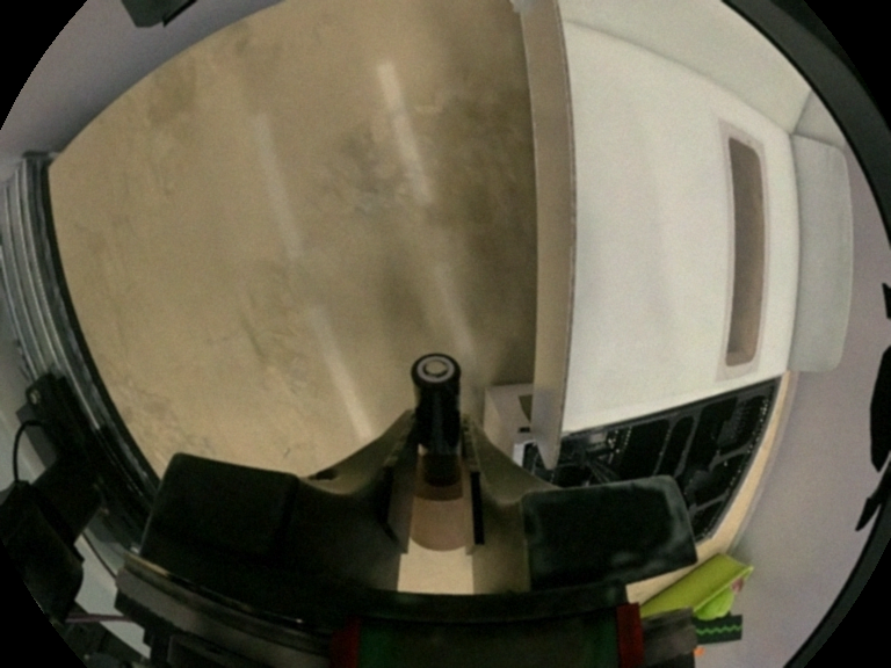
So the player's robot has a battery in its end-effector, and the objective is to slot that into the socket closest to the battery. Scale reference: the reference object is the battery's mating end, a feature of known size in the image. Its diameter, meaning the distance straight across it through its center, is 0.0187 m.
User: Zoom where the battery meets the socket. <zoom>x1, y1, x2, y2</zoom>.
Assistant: <zoom>320, 290, 540, 510</zoom>
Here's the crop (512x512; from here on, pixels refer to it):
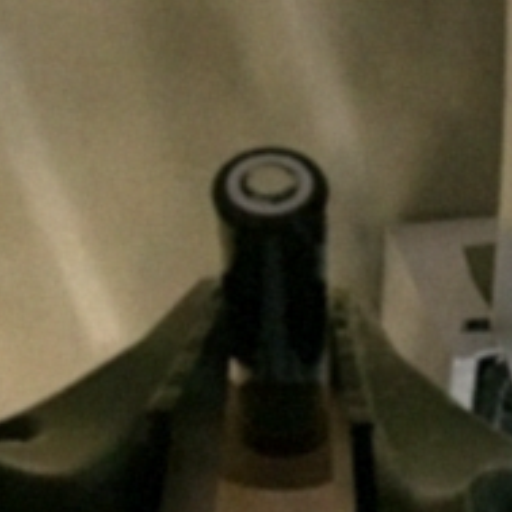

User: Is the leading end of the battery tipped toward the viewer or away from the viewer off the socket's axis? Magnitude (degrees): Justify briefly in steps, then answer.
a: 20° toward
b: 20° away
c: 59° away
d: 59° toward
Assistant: If it were straight, the battery would be seen about 51° from end-on
It's seen about 31° from end-on
Its tail end leans 51 - 31 = 20° toward the viewer, so its leading end points away from the viewer
Answer: b
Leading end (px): [280, 401]
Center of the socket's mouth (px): [282, 424]
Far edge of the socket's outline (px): [282, 394]
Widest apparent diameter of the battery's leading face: 86 px
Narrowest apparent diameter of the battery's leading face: 72 px
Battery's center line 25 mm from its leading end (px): [277, 335]
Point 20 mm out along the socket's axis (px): [281, 351]
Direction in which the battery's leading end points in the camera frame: [0.01, 0.79, 0.61]
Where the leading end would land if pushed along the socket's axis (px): [281, 423]
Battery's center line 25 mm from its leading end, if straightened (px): [278, 304]
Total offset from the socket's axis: 0.7 mm
